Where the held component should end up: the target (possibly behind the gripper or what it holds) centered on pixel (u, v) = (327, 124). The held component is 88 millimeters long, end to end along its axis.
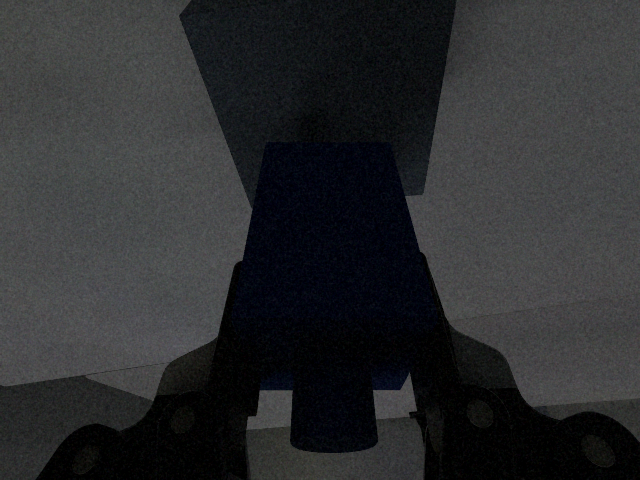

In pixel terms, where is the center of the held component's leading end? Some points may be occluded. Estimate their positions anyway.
(327, 190)

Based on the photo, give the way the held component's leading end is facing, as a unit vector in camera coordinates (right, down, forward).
[0.00, -0.74, 0.67]

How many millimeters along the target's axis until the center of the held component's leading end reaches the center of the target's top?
25 mm

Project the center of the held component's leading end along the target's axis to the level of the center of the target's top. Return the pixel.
(326, 153)

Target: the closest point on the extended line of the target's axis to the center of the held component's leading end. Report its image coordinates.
(328, 162)

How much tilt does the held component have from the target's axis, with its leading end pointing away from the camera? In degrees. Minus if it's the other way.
+3

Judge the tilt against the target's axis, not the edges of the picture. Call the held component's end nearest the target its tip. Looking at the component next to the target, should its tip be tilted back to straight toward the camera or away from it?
Its tip should be tilted back toward the camera.

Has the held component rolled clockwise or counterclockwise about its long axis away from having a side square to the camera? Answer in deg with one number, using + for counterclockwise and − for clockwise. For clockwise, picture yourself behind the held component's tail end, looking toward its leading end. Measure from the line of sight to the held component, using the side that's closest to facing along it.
-2

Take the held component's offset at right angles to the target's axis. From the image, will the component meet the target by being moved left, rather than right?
No

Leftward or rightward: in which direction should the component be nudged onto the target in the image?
Rightward

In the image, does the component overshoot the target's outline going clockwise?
Yes.

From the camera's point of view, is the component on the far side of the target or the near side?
The far side

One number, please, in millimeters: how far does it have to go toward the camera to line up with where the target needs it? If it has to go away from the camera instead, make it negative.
+14 mm

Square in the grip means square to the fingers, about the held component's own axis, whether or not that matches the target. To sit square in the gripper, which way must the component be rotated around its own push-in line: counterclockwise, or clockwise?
It must be rotated counterclockwise, by 5 degrees.

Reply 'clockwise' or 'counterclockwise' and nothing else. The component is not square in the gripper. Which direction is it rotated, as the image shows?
clockwise
